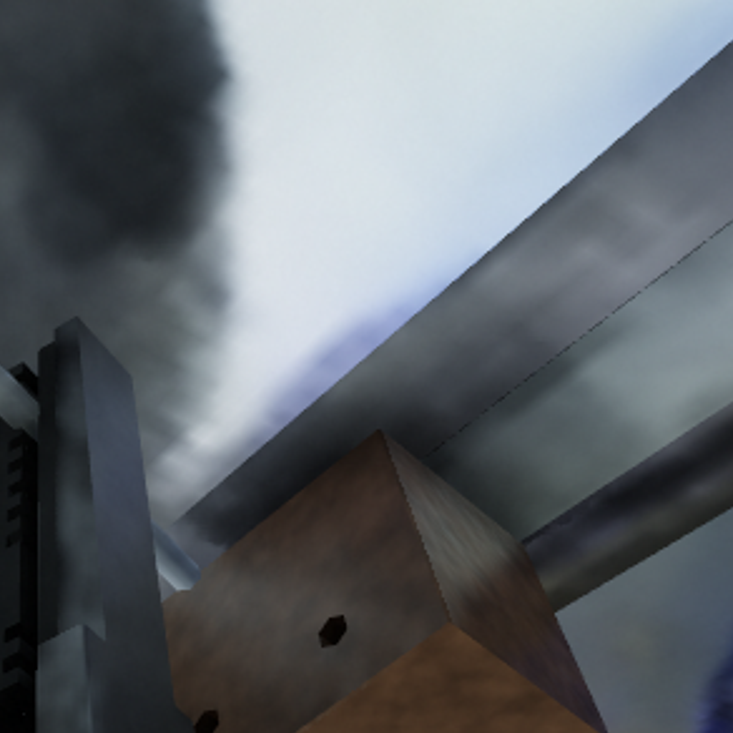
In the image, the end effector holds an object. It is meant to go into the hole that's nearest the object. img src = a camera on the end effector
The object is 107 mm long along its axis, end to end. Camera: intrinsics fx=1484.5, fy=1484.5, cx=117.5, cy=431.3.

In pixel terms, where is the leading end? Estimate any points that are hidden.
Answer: [187, 578]
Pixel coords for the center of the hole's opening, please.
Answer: [332, 631]
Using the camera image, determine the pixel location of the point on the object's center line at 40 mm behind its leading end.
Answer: [7, 397]
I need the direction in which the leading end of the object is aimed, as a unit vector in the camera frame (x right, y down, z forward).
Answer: [0.57, 0.60, 0.56]
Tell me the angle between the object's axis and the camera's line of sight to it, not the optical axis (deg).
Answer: 50°
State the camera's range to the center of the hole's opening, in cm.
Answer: 21.2 cm
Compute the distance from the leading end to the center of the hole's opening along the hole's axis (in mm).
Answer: 21.9 mm
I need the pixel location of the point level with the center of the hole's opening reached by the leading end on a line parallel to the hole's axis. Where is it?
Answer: [294, 650]
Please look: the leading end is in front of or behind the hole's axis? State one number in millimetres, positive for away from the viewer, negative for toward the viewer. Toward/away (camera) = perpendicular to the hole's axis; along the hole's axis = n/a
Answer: +4.6
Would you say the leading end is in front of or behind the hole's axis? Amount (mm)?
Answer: behind, 4.6 mm
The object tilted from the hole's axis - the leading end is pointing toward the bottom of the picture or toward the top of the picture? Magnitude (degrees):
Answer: down, 9°
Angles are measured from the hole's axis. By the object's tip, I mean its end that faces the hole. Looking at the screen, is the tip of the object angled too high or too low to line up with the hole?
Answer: Too low
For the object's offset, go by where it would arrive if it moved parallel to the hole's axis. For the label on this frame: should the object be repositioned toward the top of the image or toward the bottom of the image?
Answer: Top
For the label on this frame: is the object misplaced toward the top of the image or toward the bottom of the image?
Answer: Bottom
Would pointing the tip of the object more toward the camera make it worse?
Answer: No
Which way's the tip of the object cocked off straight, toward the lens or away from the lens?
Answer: Away
